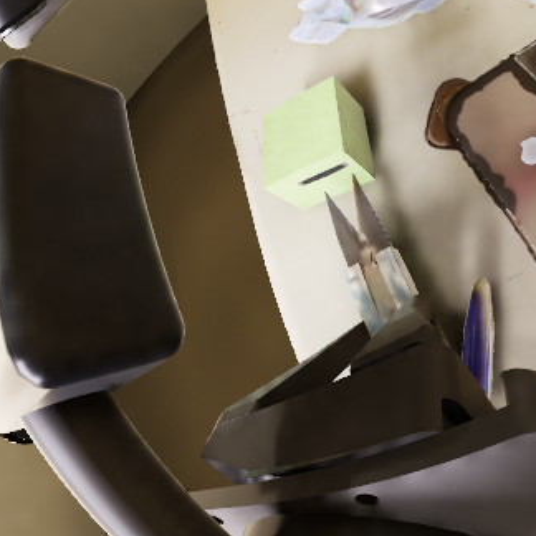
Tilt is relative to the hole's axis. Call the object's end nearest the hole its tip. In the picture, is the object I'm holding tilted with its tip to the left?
Yes
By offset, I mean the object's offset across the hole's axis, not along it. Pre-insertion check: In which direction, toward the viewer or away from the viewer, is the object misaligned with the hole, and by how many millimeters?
Toward the viewer, 4 mm
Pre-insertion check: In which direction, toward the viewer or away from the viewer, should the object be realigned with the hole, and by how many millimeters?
Away from the viewer, 4 mm
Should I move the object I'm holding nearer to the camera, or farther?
I should move it farther.
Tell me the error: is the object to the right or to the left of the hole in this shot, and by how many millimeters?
To the right, 7 millimeters
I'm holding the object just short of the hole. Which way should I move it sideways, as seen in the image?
Left.
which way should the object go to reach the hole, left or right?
left
